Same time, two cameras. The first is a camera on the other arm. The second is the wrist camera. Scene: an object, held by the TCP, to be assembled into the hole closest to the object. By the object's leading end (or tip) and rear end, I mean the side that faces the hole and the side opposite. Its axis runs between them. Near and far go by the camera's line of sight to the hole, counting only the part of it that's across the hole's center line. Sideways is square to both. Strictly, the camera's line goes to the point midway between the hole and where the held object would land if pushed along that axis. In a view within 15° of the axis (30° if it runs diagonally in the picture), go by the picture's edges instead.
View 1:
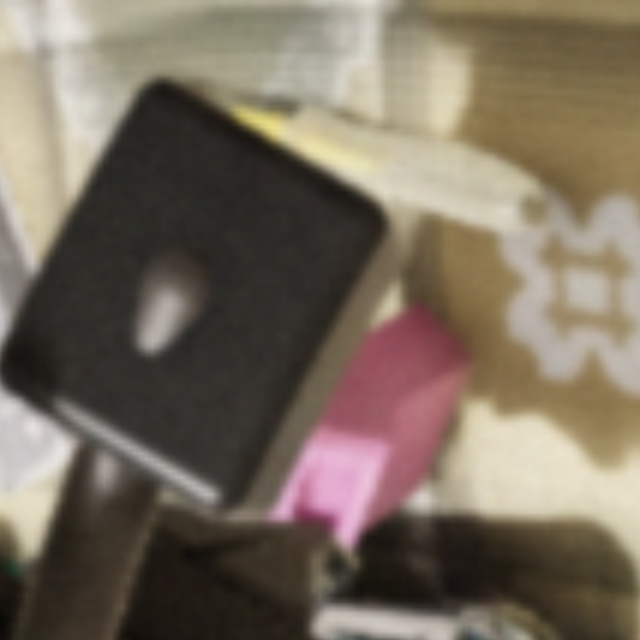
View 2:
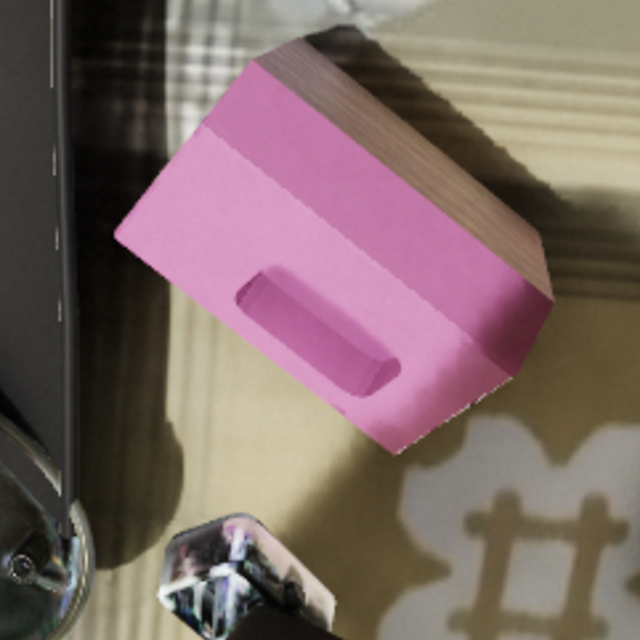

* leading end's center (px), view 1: (315, 573)
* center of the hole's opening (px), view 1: (324, 496)
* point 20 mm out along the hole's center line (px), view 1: (320, 562)
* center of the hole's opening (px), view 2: (318, 332)
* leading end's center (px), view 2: (252, 570)
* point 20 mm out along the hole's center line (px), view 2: (236, 460)
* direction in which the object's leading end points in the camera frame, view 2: [0.03, -0.67, 0.74]
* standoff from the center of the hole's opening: 30.9 mm
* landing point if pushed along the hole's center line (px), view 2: (378, 360)
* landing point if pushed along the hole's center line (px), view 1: (321, 469)
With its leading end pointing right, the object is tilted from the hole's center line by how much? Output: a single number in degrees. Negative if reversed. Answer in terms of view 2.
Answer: -23
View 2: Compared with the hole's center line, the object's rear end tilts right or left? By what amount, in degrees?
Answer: right, 23°
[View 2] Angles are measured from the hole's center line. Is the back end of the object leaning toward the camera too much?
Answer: Yes
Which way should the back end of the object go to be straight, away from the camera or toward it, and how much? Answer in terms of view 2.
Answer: Away from the camera, 15 degrees.
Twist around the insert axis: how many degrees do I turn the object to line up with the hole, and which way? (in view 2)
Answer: 27°, counterclockwise
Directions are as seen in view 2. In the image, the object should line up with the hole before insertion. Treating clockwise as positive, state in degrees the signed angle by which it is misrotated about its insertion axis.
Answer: +27°
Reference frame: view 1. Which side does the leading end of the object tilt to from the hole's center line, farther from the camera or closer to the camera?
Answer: farther
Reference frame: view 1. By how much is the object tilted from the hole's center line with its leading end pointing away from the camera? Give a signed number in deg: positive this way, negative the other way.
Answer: 24
